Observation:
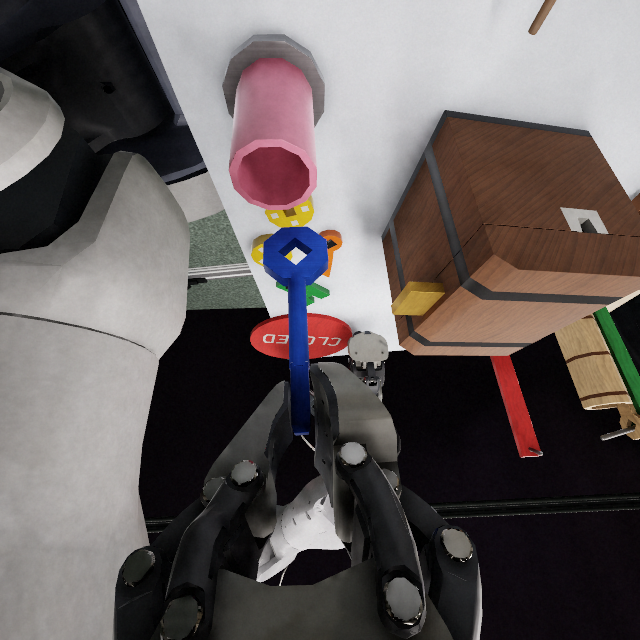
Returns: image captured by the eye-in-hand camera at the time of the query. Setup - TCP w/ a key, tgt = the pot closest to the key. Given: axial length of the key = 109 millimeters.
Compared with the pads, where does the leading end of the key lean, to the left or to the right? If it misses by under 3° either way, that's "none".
none
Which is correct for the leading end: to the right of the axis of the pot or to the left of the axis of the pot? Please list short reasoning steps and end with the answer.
Leading end at (295, 231), pot at (274, 178)
Gap along the axis ≈ 20.9 mm
Pushed straight in, it lands at (294, 203)
Its miss has a component of 20.1 px to the right
Scale that way ≈ 1.78 px/mm
Offset = 20.1 / 1.78 = 11.3 mm
Final answer: Right
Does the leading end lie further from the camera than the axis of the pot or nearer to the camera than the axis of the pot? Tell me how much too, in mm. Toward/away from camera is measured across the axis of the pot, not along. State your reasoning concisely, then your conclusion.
Leading end at (295, 231), pot at (274, 178)
Gap along the axis ≈ 20.9 mm
Pushed straight in, it lands at (294, 203)
Its miss has a component of 24.3 px further from the camera
Scale that way ≈ 1.39 px/mm
Offset = 24.3 / 1.39 = 17.5 mm
Final answer: 17.5 mm further
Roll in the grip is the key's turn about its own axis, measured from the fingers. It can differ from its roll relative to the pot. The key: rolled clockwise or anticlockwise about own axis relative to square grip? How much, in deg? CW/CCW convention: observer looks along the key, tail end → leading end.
1° clockwise
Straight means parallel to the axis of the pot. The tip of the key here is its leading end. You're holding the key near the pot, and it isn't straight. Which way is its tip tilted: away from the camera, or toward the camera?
away
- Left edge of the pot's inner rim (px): (237, 177)
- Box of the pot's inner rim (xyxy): [236, 146, 309, 205]
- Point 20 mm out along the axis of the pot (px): (273, 206)
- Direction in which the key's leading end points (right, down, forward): [-0.06, -0.88, 0.46]
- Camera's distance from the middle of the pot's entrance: 19.5 cm
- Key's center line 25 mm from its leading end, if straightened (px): (295, 268)
